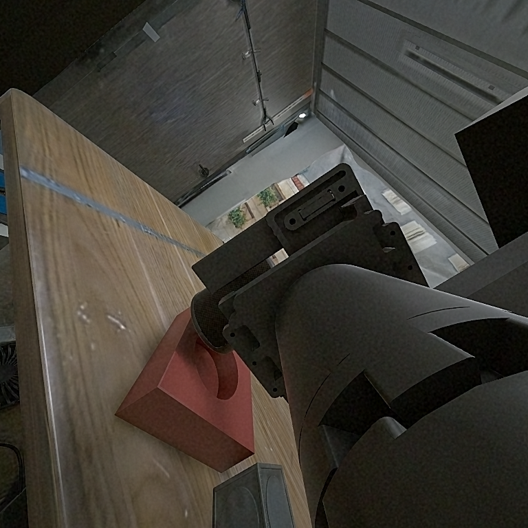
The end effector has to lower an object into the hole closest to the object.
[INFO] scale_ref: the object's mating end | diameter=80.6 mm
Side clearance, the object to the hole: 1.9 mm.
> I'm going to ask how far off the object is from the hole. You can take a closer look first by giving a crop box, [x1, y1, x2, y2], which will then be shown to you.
[90, 210, 310, 430]
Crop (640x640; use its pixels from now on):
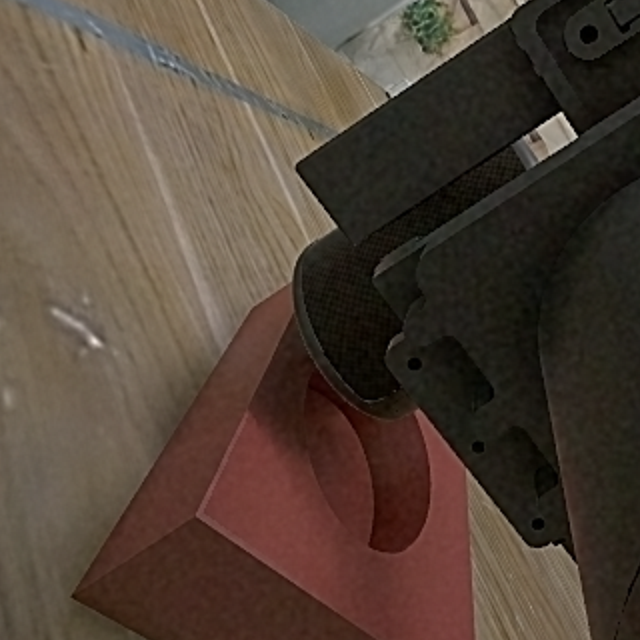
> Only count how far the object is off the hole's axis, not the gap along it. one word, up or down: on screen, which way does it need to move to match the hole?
down
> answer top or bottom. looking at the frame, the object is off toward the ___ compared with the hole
top
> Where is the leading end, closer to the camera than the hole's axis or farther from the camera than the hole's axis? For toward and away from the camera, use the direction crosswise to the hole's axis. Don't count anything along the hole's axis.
closer
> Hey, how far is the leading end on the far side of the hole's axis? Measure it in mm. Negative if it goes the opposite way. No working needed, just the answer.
-19.7
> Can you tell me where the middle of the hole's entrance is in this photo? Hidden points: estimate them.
[374, 438]
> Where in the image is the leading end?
[358, 327]
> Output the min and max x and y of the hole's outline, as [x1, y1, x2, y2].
[304, 349, 431, 553]
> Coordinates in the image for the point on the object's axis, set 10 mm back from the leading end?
[377, 314]
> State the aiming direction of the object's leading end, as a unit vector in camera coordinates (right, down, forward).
[-0.83, 0.55, 0.06]
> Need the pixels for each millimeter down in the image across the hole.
2.4
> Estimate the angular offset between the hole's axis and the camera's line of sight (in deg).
58
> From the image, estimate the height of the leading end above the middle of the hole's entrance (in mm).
27.5
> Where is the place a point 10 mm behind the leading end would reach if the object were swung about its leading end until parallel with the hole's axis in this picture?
[377, 314]
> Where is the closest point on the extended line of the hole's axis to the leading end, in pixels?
[424, 406]
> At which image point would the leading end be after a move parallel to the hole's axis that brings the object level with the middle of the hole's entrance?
[306, 361]
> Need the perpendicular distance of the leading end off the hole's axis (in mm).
47.3
